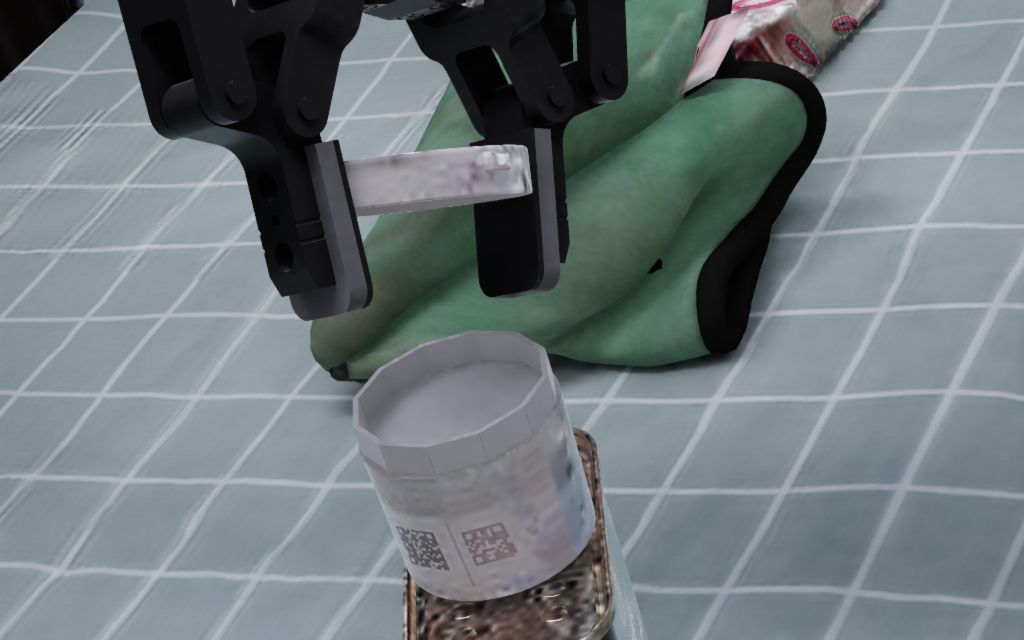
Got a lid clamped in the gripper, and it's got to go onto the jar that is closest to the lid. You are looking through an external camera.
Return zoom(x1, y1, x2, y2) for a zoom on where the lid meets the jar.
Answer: zoom(120, 0, 730, 610)
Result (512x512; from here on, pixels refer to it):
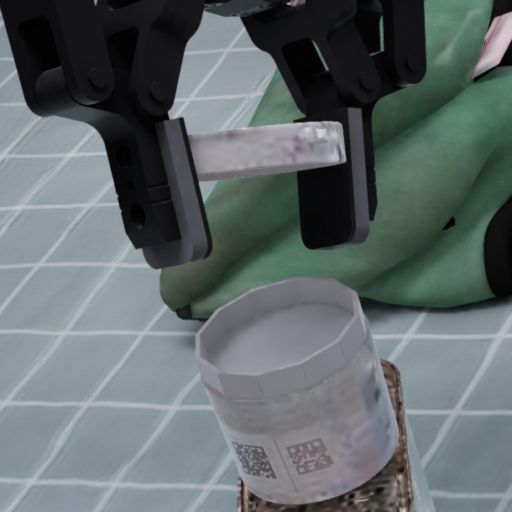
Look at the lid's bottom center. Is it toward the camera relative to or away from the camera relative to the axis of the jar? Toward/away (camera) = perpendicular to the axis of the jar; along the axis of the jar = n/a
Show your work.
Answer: Bottom at [247, 173], jar at [276, 325]
Gap along the axis ≈ 45.4 mm
Pushed straight on, it lands at [293, 310]
Its miss has a component of 8.0 px away from the camera
Scale that way ≈ 1.77 px/mm
Offset = 8.0 / 1.77 = 4.5 mm
=> Away
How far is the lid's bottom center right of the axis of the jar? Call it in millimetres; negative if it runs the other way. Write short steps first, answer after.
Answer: Bottom at [247, 173], jar at [276, 325]
Gap along the axis ≈ 45.4 mm
Pushed straight on, it lands at [293, 310]
Its miss has a component of 20.7 px right
Scale that way ≈ 3.57 px/mm
Offset = 20.7 / 3.57 = 5.8 mm
=> +5.8
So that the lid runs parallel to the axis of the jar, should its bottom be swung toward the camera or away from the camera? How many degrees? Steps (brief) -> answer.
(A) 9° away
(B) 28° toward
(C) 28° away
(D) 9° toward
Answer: If it were straight, the lid would be seen about 64° from end-on
It's seen about 92° from end-on
Its back end leans 92 - 64 = 28° away from the camera, so its bottom points toward the camera
=> C
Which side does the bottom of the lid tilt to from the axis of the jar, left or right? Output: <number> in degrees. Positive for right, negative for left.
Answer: -12
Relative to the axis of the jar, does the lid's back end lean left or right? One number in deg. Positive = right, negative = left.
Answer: +12
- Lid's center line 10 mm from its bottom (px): [242, 136]
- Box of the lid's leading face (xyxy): [148, 161, 346, 185]
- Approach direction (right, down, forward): [0.27, 0.83, 0.49]
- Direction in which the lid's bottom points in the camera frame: [0.11, 0.99, 0.00]
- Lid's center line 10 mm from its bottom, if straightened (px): [236, 142]
